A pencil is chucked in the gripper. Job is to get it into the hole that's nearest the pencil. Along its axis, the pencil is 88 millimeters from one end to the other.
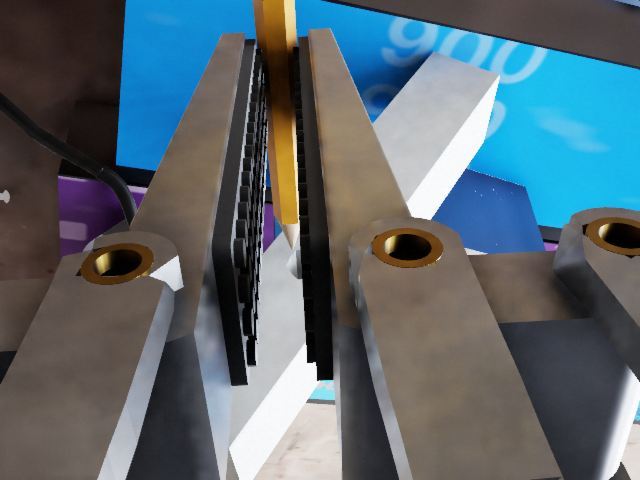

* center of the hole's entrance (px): (306, 264)
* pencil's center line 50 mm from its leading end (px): (279, 76)
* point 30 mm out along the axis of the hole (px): (302, 184)
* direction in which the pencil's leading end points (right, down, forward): [0.02, 0.69, 0.72]
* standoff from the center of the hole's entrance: 2.1 mm
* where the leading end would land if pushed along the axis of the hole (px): (292, 253)
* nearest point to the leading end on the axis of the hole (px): (306, 259)
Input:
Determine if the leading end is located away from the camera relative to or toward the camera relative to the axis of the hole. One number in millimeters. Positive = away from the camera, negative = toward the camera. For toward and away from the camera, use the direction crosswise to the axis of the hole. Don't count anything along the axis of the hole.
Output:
3.6
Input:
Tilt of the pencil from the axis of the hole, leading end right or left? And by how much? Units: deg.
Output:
left, 0.1 degrees
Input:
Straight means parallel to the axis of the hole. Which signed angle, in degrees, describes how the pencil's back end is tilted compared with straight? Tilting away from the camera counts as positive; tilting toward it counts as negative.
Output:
+6.8°
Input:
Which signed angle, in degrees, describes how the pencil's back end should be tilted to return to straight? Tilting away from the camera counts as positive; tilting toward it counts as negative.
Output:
-6.8°
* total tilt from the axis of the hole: 6.8 degrees
